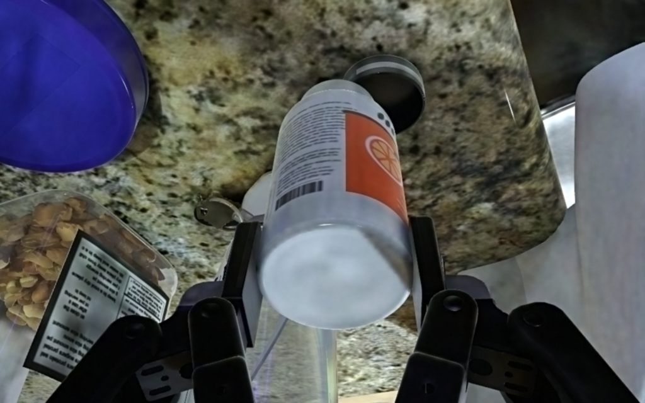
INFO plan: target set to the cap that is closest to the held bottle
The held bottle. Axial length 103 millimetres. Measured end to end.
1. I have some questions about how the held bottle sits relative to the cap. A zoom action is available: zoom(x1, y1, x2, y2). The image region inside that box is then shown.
zoom(180, 23, 560, 403)
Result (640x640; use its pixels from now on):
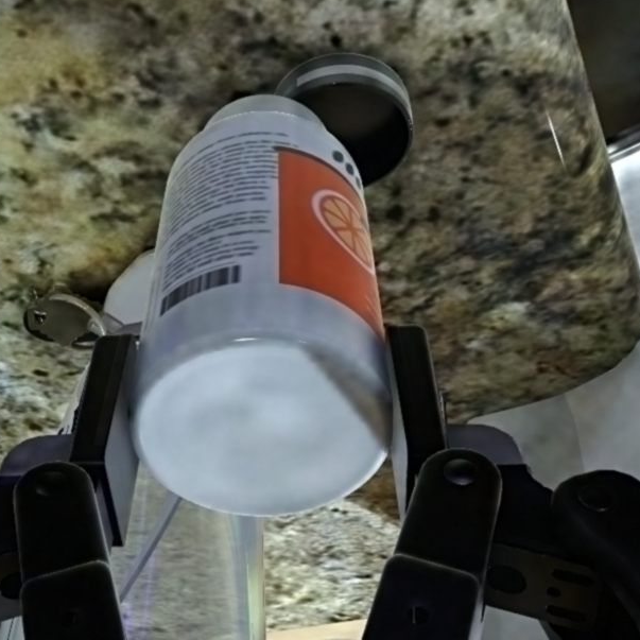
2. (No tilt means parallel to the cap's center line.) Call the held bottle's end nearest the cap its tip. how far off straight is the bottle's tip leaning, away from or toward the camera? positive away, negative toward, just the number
+12°
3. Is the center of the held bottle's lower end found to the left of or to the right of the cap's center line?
Left
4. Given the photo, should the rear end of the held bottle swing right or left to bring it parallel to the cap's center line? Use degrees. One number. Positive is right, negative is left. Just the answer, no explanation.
-1
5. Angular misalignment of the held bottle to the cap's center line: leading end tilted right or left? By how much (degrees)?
1 degree left
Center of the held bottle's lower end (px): (264, 156)
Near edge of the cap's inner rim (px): (342, 85)
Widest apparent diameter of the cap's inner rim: 135 px
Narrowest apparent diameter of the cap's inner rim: 102 px
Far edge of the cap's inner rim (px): (339, 189)
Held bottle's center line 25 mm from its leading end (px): (264, 206)
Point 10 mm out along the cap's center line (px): (342, 165)
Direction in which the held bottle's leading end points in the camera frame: [0.03, -0.63, 0.78]
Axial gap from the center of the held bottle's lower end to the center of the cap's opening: 6.7 mm
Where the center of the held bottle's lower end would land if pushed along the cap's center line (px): (265, 140)
